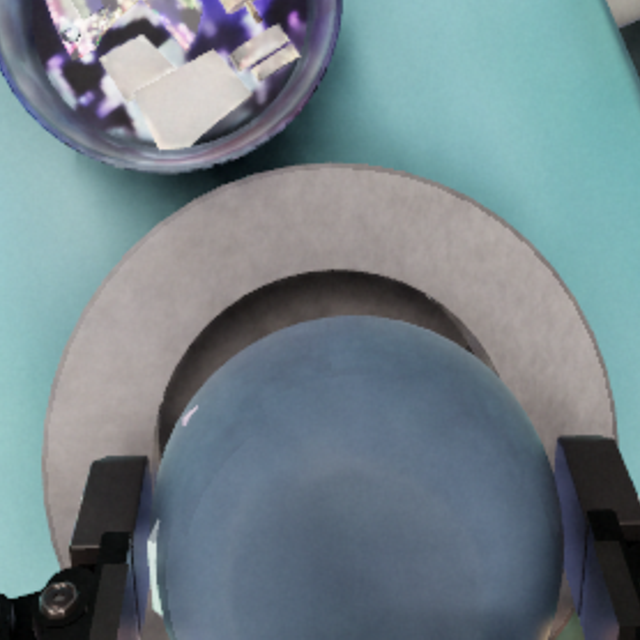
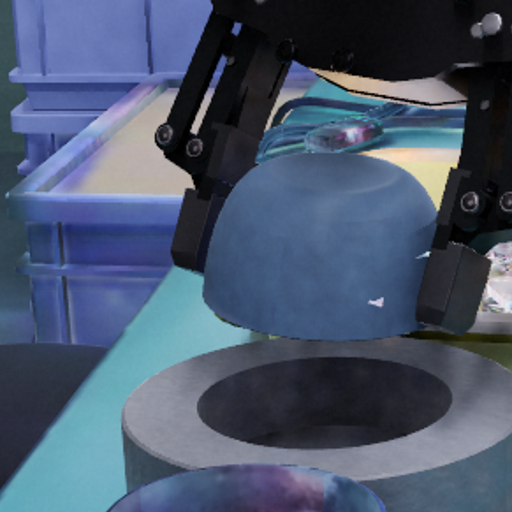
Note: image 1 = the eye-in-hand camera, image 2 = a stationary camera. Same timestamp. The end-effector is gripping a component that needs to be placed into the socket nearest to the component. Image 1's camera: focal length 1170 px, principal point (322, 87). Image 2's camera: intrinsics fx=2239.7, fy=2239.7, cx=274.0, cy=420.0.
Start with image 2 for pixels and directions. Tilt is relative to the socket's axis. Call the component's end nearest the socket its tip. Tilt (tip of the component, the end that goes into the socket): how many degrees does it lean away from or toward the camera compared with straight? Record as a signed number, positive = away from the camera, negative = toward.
1.7°
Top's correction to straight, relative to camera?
1.7° away from the camera.
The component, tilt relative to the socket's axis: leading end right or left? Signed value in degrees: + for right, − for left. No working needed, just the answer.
-4.0
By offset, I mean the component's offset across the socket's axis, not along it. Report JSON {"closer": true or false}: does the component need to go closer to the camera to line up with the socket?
{"closer": true}
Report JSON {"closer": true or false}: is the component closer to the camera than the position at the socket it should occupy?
{"closer": false}
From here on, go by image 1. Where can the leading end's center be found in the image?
(354, 519)
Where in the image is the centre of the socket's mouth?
(336, 453)
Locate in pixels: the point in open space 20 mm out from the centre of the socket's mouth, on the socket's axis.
(347, 483)
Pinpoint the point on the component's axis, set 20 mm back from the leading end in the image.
(359, 564)
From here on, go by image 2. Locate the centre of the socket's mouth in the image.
(324, 400)
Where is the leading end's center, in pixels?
(327, 296)
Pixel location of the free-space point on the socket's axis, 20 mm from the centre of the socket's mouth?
(321, 325)
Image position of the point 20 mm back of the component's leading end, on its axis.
(330, 219)
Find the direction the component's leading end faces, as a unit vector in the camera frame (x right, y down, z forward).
[-0.02, 0.92, 0.40]
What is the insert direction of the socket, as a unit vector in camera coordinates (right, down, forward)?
[0.05, 0.93, 0.37]
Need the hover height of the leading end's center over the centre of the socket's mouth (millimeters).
26
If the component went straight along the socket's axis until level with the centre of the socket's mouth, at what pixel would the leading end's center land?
(331, 395)
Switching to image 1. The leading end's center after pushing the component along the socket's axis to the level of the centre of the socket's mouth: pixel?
(338, 476)
